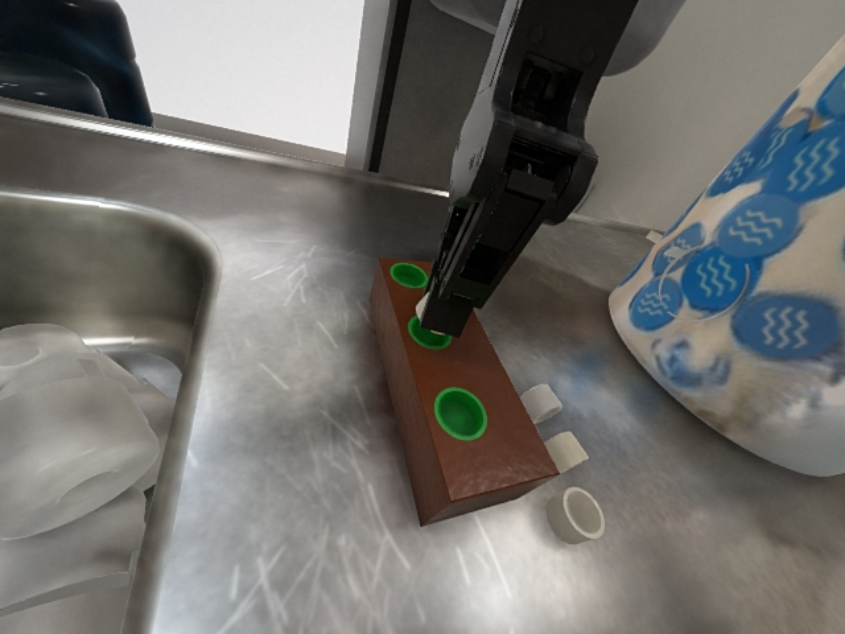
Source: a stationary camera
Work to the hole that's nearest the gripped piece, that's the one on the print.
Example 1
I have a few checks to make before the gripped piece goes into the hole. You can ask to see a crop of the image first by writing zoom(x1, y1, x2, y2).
zoom(370, 260, 510, 400)
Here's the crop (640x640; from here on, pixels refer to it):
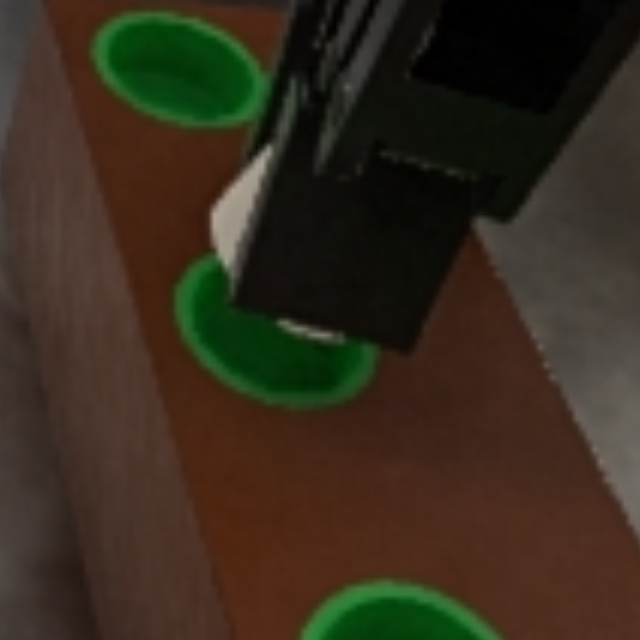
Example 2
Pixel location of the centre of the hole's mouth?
(277, 323)
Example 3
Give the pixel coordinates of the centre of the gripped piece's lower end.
(279, 273)
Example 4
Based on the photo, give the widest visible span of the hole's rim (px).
181 px
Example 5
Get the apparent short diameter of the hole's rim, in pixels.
124 px
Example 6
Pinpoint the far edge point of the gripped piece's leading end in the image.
(291, 233)
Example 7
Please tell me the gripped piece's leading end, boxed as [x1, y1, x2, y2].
[205, 205, 350, 345]
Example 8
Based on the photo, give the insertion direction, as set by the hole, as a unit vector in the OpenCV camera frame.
[-0.29, 0.69, 0.66]
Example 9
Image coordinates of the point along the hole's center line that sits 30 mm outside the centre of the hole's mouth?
(379, 109)
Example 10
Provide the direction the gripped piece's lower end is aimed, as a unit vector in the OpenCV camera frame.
[-0.61, 0.65, 0.45]
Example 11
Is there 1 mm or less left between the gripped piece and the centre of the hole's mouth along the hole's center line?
No
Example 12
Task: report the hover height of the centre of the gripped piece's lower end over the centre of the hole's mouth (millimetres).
8.8 mm
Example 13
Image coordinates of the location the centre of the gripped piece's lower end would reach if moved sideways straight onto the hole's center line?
(304, 267)
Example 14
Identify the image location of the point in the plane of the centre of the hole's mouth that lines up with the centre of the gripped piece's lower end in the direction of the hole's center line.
(253, 330)
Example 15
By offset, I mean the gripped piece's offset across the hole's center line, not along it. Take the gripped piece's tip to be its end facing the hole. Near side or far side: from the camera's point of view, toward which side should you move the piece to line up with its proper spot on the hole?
Far side
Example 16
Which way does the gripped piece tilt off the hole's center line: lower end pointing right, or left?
Left
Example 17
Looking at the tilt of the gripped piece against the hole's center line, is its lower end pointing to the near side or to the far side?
Near side
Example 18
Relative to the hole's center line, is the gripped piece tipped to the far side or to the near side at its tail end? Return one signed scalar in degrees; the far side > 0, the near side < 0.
14.1
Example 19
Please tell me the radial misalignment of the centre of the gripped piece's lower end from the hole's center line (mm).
3.3 mm
